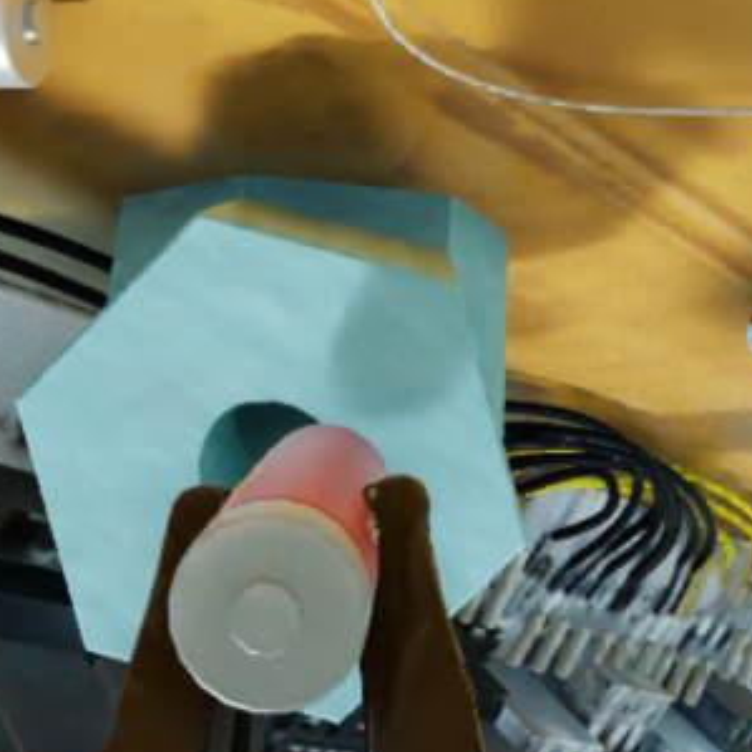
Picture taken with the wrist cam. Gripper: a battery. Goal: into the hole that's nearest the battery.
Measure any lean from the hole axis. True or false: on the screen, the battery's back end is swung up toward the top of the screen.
True
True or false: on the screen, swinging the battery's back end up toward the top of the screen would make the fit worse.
True
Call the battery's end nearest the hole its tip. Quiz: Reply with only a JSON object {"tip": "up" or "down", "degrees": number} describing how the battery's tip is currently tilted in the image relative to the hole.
{"tip": "down", "degrees": 5}
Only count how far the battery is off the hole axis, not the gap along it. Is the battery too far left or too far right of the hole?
right
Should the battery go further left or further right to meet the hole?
left
